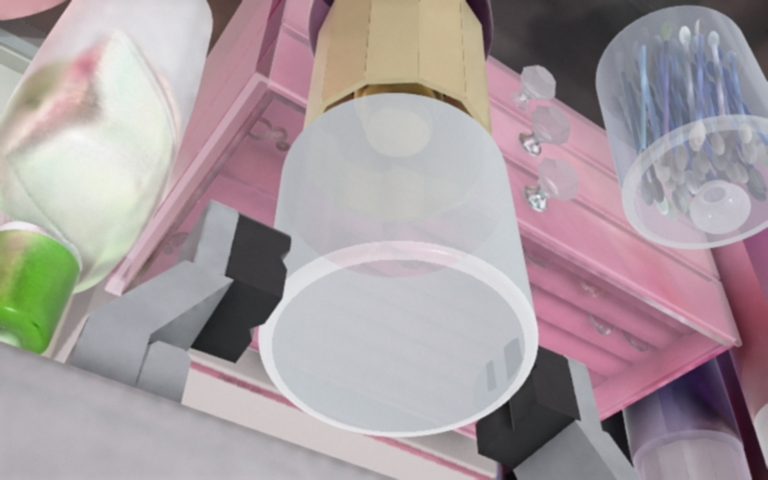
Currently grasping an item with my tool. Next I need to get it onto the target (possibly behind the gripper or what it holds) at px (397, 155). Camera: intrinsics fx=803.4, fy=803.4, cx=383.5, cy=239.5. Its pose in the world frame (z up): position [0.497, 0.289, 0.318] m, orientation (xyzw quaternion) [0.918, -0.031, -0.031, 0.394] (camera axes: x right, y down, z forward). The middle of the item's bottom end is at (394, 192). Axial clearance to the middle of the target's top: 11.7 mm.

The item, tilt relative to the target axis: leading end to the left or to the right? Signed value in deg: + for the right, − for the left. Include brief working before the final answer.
Leading end at (394, 192)
30 mm back along its center line: (395, 288)
If it were straight, that would be at (390, 301)
The difference has a component of 3.9 px to the right
At about 5.32 px/mm, that's 3.9 / 5.32 = 0.7 mm
Its tail end leans asin(0.7 / 30) = 1° that way, so its leading end points to the left
So: -1
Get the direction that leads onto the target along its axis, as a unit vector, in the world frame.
[0.00, 0.00, -1.00]
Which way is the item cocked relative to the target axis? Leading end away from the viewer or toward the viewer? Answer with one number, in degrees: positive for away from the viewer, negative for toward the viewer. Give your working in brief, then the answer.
If it were straight, the item would be seen about 43° from end-on
It's seen about 37° from end-on
Its tail end leans 43 - 37 = 6° toward the viewer, so its leading end points away from the viewer
So: 6
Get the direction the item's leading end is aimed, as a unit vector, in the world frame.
[-0.04, -0.11, -0.99]
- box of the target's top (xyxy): [301, 76, 492, 222]
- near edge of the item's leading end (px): (397, 92)
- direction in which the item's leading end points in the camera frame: [0.01, -0.64, 0.77]
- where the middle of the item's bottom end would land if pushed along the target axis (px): (395, 157)
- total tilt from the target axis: 7 degrees
